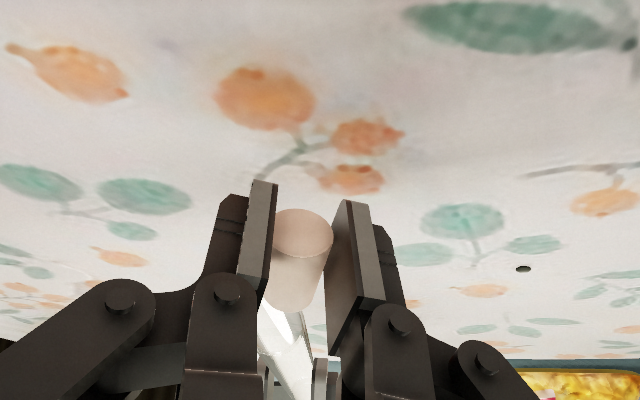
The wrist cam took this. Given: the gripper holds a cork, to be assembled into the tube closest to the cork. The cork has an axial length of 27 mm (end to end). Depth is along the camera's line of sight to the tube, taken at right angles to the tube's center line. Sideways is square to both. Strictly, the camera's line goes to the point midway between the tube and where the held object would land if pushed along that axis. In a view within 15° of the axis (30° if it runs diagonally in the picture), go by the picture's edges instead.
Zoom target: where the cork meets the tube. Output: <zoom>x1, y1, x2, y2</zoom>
<zoom>200, 200, 380, 380</zoom>
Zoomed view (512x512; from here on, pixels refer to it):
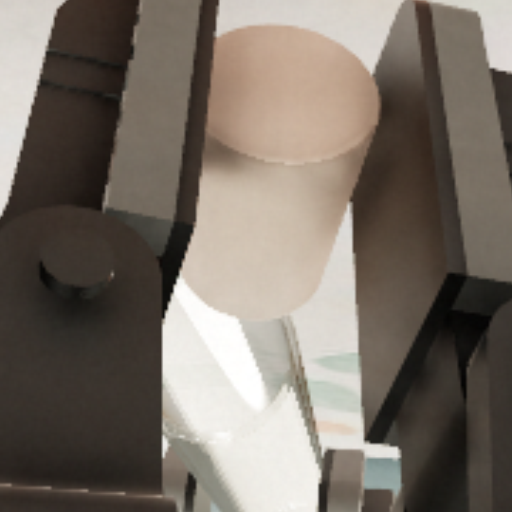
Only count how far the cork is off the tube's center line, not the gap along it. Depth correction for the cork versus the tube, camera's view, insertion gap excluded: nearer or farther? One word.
nearer
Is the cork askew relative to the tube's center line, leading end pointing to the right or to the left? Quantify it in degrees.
Left, 18°
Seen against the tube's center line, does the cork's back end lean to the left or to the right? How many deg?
Right, 18°
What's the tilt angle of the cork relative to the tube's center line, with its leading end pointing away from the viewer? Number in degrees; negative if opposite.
-17
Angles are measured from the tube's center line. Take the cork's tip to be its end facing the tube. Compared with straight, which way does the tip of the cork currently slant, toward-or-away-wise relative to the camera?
Toward the camera
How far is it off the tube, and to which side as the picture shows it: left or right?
7.3 mm to the right
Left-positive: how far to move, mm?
7.3 mm
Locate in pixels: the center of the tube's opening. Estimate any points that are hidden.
(212, 352)
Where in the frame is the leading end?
(250, 262)
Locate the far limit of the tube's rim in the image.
(187, 282)
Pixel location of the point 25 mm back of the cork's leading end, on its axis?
(280, 102)
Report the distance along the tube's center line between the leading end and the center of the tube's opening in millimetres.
Unclear from nearly end-on: probably 7 to 25 mm. A side view would help.
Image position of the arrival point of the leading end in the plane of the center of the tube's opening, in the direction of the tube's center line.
(257, 286)
